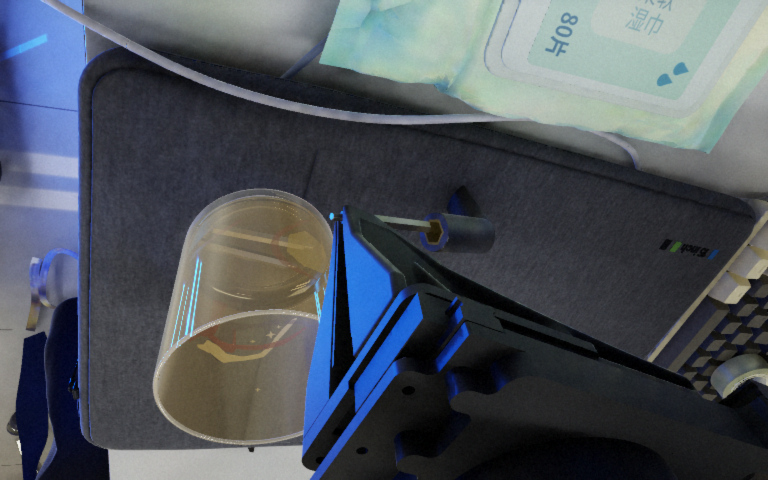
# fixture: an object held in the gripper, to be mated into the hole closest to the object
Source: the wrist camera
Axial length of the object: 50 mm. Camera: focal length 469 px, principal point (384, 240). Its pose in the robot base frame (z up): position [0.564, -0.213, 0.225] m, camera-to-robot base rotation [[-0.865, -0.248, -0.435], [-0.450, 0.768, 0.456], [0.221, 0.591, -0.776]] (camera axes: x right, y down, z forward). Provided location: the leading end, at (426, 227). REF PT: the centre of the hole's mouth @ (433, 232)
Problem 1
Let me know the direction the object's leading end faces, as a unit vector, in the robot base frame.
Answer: [-0.95, 0.00, -0.30]
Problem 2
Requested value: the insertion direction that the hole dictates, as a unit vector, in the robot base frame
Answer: [-0.95, 0.00, -0.31]
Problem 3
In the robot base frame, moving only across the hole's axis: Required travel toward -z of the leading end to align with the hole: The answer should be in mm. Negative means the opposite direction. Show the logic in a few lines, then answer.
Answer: Move toward the bottom of the picture ≈ 1.8 mm, along [-0.18, 0.82, 0.54]
Move away from the viewer ≈ -1.5 mm, along [0.26, 0.57, -0.78]
z: 1.8 × 0.54 + -1.5 × -0.78 = 2.1 mm
Answer: -2.1
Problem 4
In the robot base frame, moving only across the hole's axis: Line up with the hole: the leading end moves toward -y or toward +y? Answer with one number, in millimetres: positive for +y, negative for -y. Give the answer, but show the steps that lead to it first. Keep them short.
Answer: Move toward the bottom of the picture ≈ 1.8 mm, along [-0.18, 0.82, 0.54]
Move away from the viewer ≈ -1.5 mm, along [0.26, 0.57, -0.78]
y: 1.8 × 0.82 + -1.5 × 0.57 = 0.6 mm
Answer: 0.6
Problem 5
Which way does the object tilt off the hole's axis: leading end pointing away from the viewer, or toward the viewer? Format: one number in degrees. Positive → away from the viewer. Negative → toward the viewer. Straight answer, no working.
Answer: -1
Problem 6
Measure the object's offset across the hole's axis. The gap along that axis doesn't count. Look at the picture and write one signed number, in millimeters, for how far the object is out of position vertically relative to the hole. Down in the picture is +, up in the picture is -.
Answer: -1.8 mm
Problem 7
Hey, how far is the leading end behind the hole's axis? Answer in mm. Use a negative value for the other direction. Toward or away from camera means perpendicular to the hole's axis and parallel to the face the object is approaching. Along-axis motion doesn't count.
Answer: 1.5
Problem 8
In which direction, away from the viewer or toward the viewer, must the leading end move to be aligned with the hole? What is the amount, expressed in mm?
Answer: toward, 1.5 mm
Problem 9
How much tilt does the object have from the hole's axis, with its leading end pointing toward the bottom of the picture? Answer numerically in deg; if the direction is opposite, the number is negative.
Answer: 1
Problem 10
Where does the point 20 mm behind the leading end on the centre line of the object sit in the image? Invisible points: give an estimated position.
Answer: (392, 223)
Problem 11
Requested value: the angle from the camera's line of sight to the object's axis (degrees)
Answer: 44 degrees
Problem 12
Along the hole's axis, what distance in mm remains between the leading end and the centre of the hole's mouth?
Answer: 3.0 mm
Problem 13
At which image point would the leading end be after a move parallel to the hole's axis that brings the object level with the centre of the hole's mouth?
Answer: (431, 227)
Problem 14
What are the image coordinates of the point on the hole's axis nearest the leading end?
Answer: (428, 231)
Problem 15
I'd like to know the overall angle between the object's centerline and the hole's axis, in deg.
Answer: 1 degree
